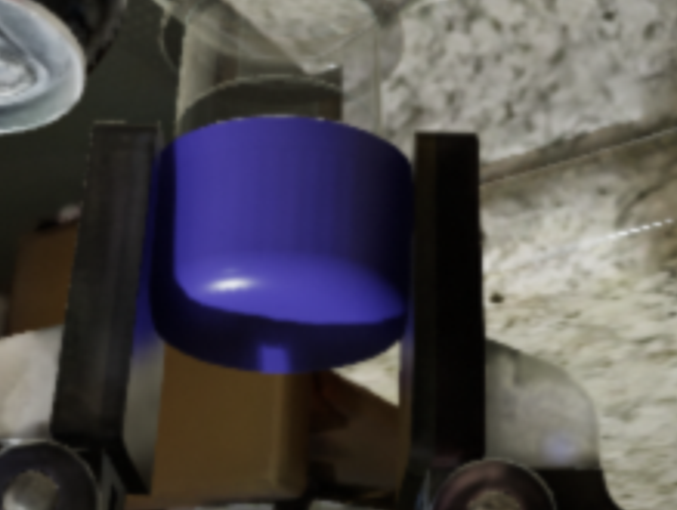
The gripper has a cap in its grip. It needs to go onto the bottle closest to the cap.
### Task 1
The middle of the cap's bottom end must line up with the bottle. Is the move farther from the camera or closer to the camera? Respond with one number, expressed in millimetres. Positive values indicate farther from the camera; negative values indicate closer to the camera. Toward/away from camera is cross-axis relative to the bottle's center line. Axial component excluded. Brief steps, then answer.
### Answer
Leading end at (282, 180), bottle at (279, 139)
Gap along the axis ≈ 6.6 mm
Pushed straight on, it lands at (284, 132)
Its miss has a component of 7.0 px closer to the camera
Scale that way ≈ 4.19 px/mm
Offset = 7.0 / 4.19 = 1.7 mm
So: 1.7
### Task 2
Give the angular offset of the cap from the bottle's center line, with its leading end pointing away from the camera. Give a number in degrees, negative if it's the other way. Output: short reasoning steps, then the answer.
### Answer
Leading end at (282, 180)
20 mm back along its center line: (278, 340)
If it were straight, that would be at (276, 339)
The difference has a component of 1.1 px farther from the camera
At about 3.12 px/mm, that's 1.1 / 3.12 = 0.4 mm
Its rear end leans asin(0.4 / 20) = 1° that way, so its leading end points closer to the camera
So: -1
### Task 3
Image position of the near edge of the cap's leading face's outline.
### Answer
(285, 112)
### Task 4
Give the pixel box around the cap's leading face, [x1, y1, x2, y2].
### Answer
[151, 112, 415, 235]
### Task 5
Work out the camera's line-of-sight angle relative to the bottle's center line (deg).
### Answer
60
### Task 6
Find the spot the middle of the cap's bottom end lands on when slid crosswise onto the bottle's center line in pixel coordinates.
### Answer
(277, 186)
